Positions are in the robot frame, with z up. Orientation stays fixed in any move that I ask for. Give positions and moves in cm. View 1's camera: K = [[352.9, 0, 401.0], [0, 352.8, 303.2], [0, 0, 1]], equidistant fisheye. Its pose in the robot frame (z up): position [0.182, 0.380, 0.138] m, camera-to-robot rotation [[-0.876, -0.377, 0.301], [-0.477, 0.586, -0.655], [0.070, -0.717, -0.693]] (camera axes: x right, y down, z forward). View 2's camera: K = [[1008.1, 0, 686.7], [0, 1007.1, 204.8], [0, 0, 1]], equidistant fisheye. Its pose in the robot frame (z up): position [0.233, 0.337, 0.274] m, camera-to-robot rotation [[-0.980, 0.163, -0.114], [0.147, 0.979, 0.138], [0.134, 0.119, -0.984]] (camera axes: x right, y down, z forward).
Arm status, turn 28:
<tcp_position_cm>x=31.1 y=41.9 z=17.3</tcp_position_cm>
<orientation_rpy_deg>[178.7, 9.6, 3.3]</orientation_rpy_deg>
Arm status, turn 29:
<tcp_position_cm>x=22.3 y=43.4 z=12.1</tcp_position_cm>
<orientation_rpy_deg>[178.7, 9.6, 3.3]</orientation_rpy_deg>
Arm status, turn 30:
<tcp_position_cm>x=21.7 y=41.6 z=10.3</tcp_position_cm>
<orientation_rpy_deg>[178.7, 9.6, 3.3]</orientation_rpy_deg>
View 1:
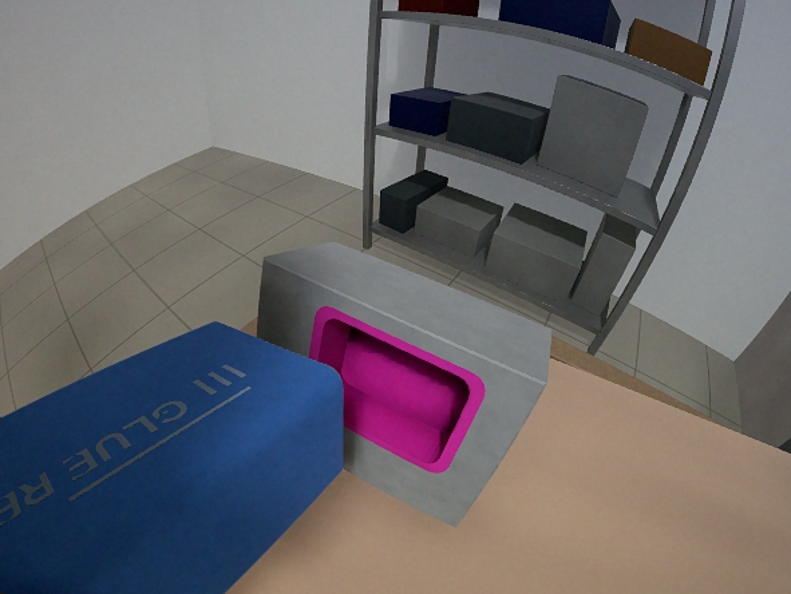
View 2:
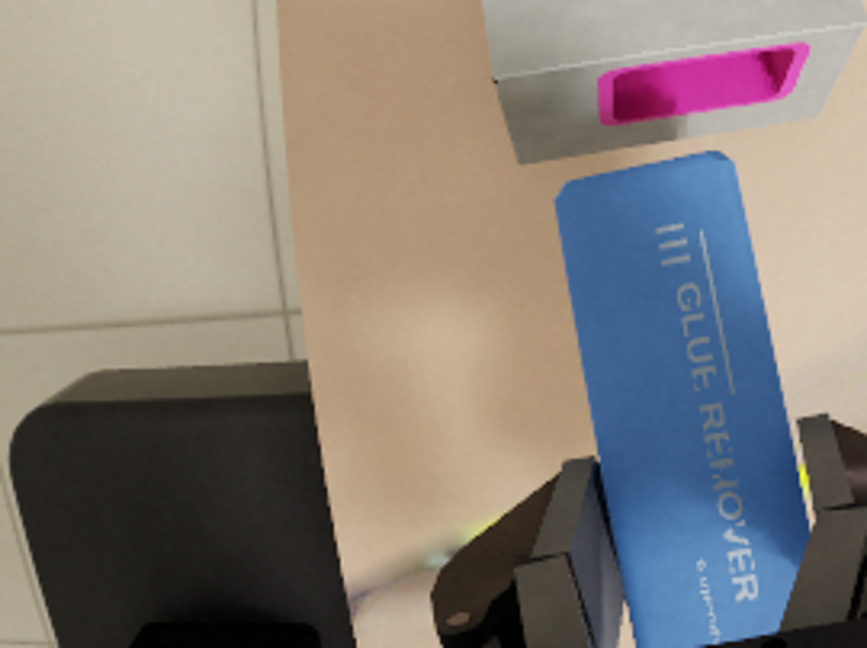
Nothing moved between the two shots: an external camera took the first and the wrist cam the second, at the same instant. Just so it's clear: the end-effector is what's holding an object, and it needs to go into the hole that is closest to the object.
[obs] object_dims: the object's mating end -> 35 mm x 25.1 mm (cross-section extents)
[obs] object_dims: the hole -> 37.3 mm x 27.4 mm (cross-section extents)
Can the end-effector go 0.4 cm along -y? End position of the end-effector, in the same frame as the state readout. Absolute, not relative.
x=21.7 y=41.2 z=10.3
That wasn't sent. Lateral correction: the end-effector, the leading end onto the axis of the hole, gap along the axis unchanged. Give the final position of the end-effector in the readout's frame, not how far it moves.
x=20.2 y=41.7 z=10.0
